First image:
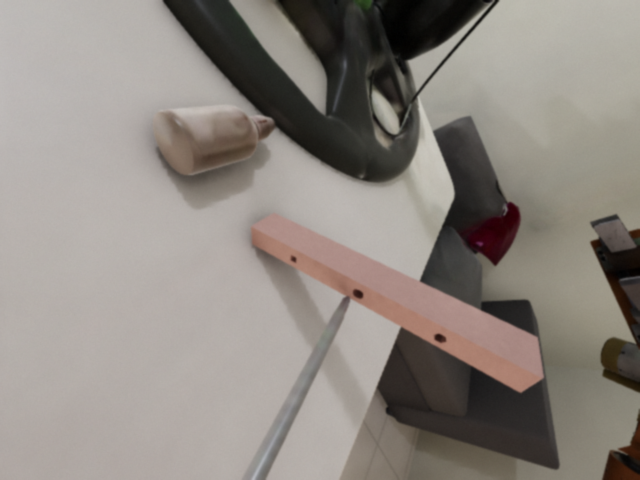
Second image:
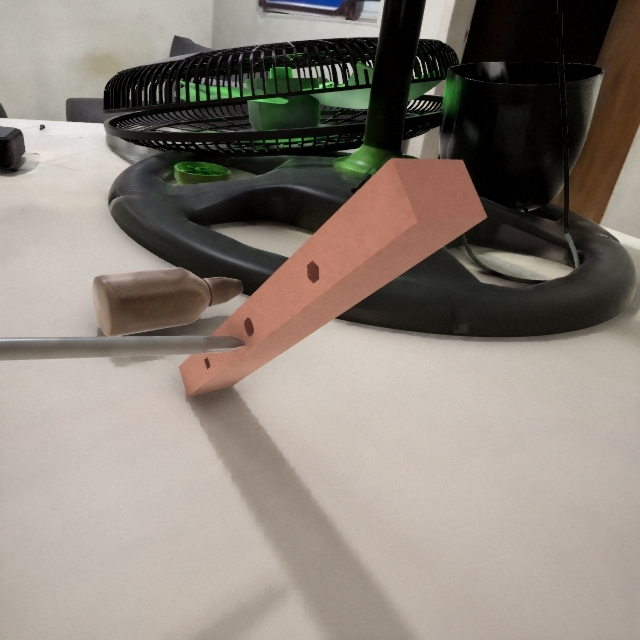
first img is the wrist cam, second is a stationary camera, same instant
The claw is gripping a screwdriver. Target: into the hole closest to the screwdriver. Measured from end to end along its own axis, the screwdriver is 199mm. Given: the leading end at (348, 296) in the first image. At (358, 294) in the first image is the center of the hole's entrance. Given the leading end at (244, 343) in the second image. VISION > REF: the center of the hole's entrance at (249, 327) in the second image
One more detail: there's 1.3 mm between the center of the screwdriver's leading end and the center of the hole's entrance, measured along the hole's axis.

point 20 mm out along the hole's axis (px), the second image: (191, 338)
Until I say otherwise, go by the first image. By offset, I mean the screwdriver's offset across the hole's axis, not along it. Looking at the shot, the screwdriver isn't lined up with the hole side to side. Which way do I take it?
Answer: Right
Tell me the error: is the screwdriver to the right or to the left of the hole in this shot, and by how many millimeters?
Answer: To the left, 3.3 millimeters
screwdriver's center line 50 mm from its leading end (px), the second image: (82, 347)
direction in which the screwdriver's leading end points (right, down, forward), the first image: [0.40, -0.39, 0.83]
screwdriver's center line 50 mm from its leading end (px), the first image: (309, 372)
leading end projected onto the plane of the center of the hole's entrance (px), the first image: (349, 295)
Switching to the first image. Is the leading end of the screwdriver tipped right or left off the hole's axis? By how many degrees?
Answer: left, 5°
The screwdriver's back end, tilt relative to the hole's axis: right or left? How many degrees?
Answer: right, 5°
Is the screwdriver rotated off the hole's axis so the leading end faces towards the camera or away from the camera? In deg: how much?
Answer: away, 9°
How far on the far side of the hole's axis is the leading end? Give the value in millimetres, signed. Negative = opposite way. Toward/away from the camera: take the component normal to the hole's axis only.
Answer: 5.0
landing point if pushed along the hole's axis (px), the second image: (248, 343)
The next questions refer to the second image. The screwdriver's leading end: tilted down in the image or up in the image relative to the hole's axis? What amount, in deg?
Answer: down, 10°
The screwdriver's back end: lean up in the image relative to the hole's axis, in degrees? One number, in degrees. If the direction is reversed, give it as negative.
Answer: 10
